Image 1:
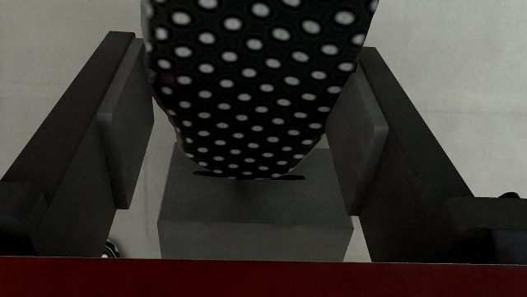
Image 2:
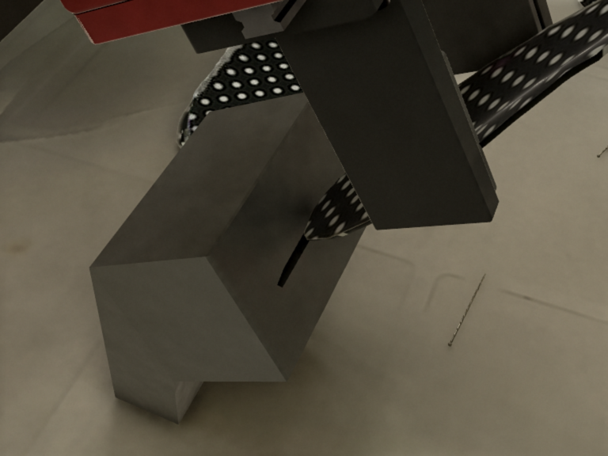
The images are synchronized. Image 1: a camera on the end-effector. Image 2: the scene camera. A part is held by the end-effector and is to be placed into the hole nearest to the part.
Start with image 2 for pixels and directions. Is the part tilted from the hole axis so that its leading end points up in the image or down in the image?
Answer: down

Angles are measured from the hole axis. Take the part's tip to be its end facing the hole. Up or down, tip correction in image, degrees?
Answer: Up 18°

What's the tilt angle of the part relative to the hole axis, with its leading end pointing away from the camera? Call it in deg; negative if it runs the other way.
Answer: 14

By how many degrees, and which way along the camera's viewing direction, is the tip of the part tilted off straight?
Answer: 14° away from the camera
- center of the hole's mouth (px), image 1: (249, 175)
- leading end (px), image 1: (243, 179)
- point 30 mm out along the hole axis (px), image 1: (254, 117)
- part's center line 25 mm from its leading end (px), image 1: (245, 151)
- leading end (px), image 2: (312, 215)
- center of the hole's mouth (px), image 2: (310, 229)
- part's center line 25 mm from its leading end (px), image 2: (369, 179)
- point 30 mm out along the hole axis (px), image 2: (403, 219)
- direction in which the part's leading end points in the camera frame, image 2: [-0.60, 0.37, 0.71]
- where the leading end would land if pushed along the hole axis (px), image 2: (310, 215)
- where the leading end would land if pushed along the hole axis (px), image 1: (243, 180)

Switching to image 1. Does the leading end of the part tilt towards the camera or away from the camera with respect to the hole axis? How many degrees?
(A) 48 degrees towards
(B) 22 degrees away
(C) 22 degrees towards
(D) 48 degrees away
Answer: B
